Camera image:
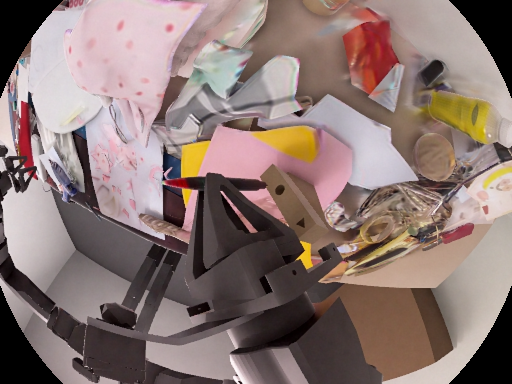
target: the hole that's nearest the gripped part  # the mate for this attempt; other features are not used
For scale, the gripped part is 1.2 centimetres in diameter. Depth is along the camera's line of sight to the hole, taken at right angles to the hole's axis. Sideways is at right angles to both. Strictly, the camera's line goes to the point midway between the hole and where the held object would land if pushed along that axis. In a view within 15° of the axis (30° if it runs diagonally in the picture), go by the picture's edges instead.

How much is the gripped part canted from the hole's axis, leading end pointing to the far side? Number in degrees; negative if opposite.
12
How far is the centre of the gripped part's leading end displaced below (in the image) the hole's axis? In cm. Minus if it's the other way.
0.30
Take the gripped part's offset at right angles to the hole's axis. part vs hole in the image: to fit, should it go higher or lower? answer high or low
high
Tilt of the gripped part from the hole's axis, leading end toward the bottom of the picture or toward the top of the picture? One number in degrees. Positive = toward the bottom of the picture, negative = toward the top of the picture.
-17
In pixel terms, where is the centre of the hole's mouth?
(279, 189)
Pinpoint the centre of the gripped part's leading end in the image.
(267, 185)
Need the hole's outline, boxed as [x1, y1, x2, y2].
[275, 184, 284, 195]
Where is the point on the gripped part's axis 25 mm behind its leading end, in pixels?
(251, 184)
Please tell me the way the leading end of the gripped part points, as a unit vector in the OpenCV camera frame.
[0.66, -0.01, 0.75]
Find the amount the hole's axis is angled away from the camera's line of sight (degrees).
42
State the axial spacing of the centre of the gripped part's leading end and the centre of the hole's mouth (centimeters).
2.23
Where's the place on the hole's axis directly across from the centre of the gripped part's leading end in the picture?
(268, 182)
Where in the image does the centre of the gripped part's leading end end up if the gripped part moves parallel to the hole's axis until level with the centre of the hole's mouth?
(279, 192)
